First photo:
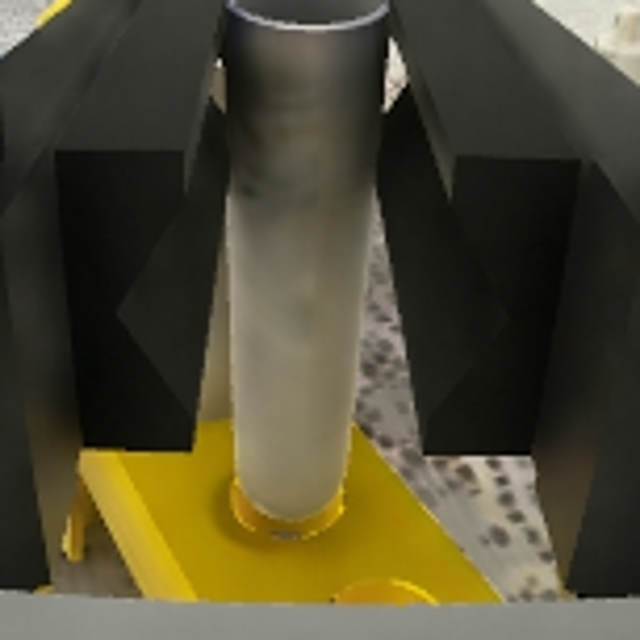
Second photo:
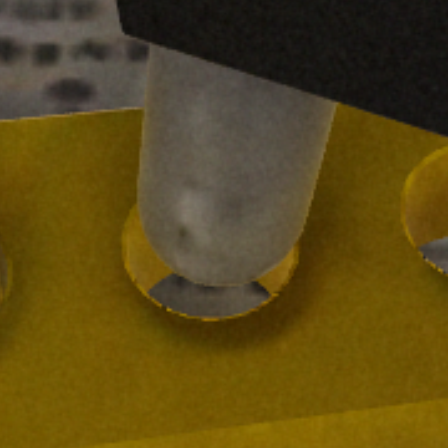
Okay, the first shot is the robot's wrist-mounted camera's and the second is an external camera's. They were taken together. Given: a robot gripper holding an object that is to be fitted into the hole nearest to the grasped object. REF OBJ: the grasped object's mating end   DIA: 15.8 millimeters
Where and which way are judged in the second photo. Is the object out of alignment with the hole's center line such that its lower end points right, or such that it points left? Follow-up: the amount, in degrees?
Left, 4.0 deg

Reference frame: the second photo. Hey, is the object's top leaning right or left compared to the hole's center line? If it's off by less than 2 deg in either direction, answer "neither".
Right

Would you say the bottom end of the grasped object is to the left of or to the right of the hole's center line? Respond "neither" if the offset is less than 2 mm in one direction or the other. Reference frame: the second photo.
neither

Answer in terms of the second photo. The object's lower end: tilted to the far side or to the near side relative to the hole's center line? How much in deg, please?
Far side, 1.1 deg

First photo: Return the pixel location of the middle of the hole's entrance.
(287, 495)

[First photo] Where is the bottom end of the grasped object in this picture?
(290, 490)

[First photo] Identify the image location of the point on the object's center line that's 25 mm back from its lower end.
(294, 368)

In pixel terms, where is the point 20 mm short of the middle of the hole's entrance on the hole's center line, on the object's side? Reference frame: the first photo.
(290, 393)

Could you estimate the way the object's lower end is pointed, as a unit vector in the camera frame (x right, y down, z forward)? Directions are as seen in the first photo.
[-0.02, 0.78, 0.62]

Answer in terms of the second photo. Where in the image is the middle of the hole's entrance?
(211, 242)

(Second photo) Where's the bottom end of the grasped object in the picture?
(217, 233)

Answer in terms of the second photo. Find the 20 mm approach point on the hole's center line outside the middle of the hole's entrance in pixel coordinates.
(214, 122)

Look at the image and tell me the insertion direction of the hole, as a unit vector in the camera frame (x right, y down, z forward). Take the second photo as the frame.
[-0.11, 0.54, 0.84]

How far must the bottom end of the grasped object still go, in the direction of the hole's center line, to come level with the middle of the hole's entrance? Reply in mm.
1.4 mm

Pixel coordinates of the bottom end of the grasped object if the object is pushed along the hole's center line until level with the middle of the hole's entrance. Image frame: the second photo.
(217, 241)

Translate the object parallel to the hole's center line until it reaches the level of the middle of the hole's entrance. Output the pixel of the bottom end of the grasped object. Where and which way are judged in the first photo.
(289, 497)
